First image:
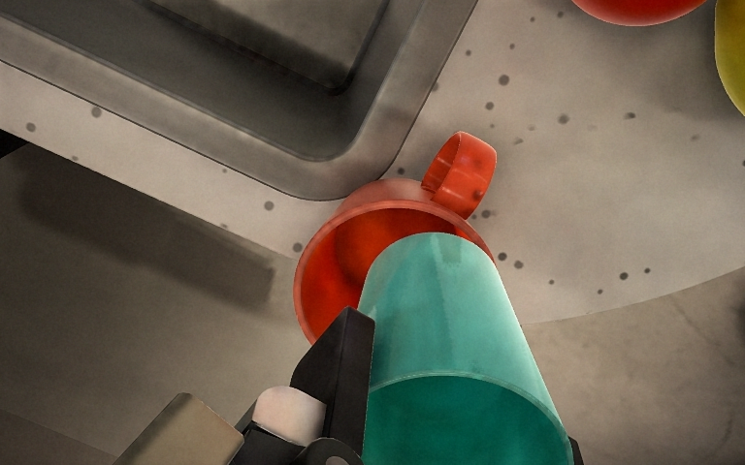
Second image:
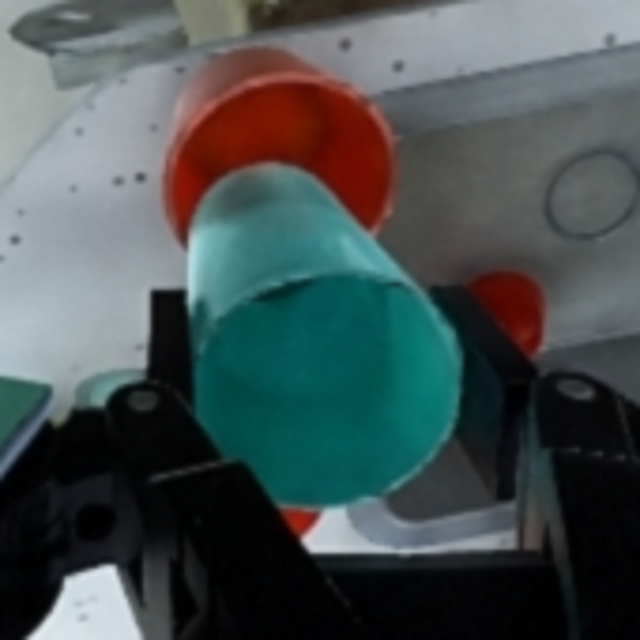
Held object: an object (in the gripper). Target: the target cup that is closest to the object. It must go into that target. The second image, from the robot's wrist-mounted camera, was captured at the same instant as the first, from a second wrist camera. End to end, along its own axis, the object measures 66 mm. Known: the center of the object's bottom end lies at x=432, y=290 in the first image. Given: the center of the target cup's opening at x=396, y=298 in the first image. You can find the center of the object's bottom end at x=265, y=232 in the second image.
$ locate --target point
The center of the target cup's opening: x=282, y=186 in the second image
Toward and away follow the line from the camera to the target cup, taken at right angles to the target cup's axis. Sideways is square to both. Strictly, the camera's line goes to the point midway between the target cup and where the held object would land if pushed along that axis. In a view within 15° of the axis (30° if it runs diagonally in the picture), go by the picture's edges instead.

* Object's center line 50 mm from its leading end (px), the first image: x=439, y=418
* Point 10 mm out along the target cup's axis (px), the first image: x=396, y=315
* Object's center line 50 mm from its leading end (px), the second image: x=306, y=345
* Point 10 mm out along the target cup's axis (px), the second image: x=291, y=205
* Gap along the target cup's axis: 5 mm
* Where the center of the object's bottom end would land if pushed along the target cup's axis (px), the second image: x=261, y=222
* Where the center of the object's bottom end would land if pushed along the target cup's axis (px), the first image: x=431, y=282
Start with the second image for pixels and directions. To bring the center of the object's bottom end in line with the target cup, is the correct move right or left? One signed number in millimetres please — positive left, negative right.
-8
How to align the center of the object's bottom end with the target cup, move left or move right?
Right
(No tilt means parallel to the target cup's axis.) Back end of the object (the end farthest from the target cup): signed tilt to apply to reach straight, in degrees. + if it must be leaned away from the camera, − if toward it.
5.3°
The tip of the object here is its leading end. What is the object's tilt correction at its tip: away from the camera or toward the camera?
The tip needs 5.3° toward the camera.
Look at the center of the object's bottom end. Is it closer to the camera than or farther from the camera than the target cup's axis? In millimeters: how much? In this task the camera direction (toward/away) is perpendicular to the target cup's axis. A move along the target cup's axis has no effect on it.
Farther, 7 mm
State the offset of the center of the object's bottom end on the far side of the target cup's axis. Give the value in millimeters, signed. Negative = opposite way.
+7
